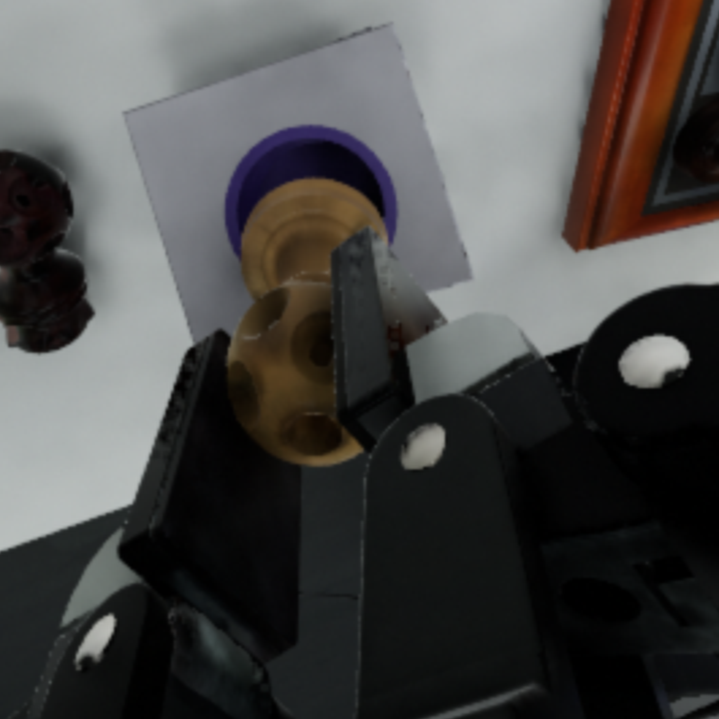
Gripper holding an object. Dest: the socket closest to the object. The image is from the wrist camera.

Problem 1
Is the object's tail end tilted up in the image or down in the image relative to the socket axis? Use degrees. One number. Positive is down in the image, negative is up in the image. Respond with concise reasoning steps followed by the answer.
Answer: Leading end at [315, 245]
50 mm back along its center line: [306, 394]
If it were straight, that would be at [271, 293]
The difference has a component of 105.0 px down in the image
At about 7.56 px/mm, that's 105.0 / 7.56 = 13.9 mm
Its tail end leans asin(13.9 / 50) = 16° that way, so its leading end points up in the image
Final answer: +16

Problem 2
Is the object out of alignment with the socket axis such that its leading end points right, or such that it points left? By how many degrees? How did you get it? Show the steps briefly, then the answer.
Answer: Leading end at [315, 245]
50 mm back along its center line: [306, 394]
If it were straight, that would be at [271, 293]
The difference has a component of 31.7 px right
At about 7.51 px/mm, that's 31.7 / 7.51 = 4.2 mm
Its tail end leans asin(4.2 / 50) = 5° that way, so its leading end points left
Final answer: Left, 5°

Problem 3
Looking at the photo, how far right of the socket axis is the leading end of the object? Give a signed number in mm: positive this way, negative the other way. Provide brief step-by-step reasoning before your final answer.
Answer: Leading end at [315, 245], socket at [309, 212]
Gap along the axis ≈ 6.3 mm
Pushed straight in, it lands at [318, 242]
Its miss has a component of 8.6 px right
Scale that way ≈ 4.54 px/mm
Offset = 8.6 / 4.54 = 1.9 mm
Final answer: +1.9

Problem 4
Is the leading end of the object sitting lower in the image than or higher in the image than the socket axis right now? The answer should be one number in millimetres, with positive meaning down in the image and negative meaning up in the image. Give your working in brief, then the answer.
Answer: Leading end at [315, 245], socket at [309, 212]
Gap along the axis ≈ 6.3 mm
Pushed straight in, it lands at [318, 242]
Its miss has a component of 29.8 px down in the image
Scale that way ≈ 4.56 px/mm
Offset = 29.8 / 4.56 = 6.5 mm
Final answer: +6.5
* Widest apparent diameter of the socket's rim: 149 px
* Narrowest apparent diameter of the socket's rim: 146 px
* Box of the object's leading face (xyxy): [242, 176, 387, 310]
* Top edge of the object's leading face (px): [314, 176]
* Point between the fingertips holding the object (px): [322, 338]
